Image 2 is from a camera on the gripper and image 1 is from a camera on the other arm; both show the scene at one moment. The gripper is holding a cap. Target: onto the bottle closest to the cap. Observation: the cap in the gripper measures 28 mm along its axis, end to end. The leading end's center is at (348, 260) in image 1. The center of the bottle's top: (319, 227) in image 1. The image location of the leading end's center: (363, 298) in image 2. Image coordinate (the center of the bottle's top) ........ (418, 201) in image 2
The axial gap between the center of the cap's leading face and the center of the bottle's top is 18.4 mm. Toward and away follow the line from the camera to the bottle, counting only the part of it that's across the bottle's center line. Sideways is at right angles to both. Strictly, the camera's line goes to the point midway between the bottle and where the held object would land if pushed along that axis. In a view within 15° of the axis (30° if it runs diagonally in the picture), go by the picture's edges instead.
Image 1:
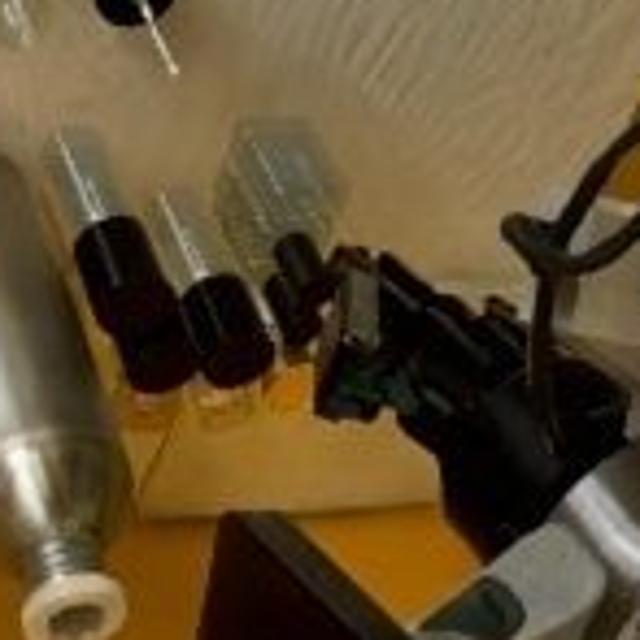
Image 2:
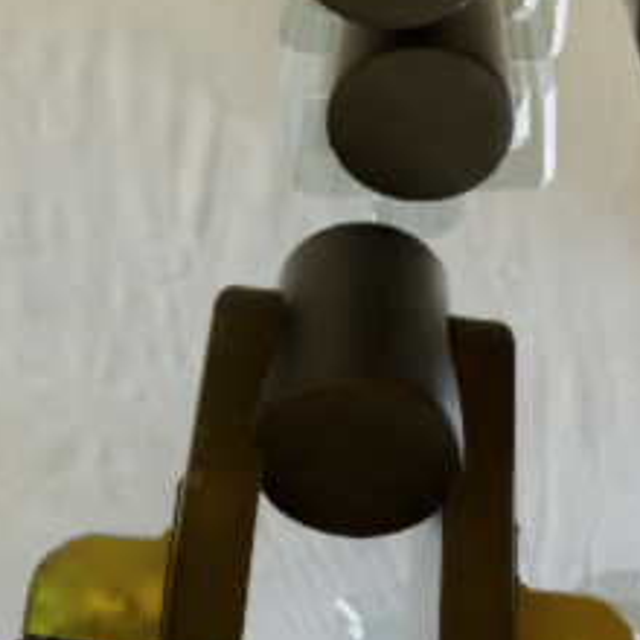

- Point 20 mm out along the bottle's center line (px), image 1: (337, 260)
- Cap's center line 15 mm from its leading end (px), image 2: (359, 382)
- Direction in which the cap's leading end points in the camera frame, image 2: [-0.04, -0.41, 0.91]
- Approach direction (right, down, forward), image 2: [-0.01, -0.56, 0.83]
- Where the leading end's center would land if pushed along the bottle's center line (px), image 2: (370, 194)
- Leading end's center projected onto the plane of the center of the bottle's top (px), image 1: (331, 229)

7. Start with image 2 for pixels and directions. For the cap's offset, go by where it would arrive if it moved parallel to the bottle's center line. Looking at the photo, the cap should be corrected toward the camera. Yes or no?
No

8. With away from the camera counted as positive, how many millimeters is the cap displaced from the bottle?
-0.8 mm

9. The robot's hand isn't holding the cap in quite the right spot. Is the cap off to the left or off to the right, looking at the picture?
It's off to the left.

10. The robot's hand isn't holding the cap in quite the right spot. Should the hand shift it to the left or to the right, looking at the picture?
It should shift it to the right.

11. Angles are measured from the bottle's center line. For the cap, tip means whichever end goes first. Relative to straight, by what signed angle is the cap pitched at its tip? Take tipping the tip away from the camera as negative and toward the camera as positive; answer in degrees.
-10°

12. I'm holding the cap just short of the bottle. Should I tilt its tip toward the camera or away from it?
Toward the camera.
